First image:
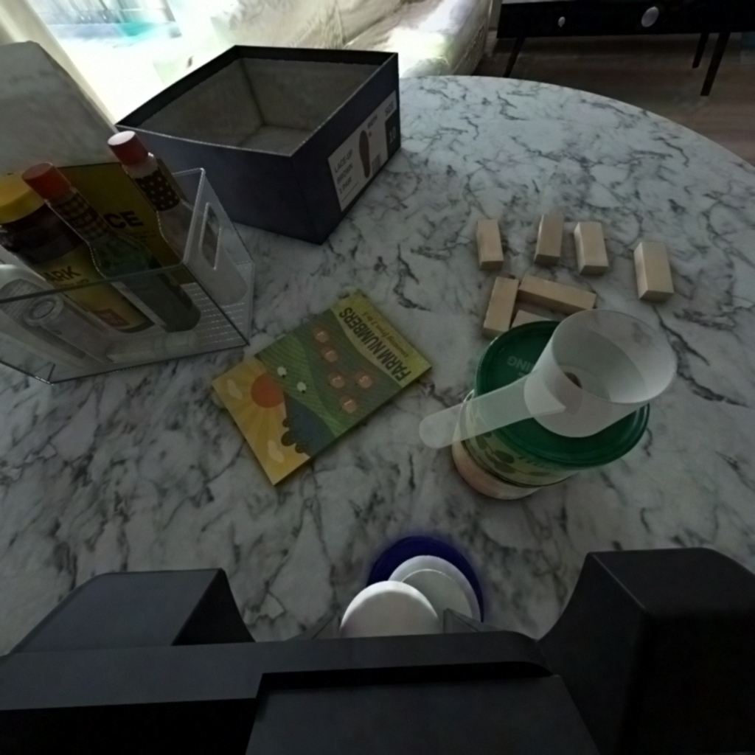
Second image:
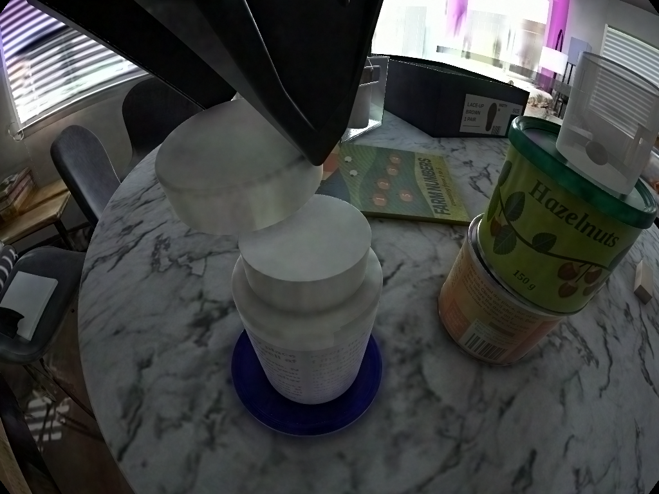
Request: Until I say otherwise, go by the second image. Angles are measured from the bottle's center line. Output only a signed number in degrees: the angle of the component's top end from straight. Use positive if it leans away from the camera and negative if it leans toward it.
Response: -11
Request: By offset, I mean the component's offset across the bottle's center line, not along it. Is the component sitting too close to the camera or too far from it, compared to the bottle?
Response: Too far
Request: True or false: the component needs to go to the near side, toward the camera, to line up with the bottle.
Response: True
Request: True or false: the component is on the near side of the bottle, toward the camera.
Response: False
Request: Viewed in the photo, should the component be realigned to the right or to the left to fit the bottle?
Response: Right
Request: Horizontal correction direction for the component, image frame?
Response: right
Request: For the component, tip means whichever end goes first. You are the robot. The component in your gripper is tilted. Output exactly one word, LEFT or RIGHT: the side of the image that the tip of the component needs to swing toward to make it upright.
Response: LEFT
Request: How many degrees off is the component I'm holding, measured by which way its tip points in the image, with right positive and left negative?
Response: 4°
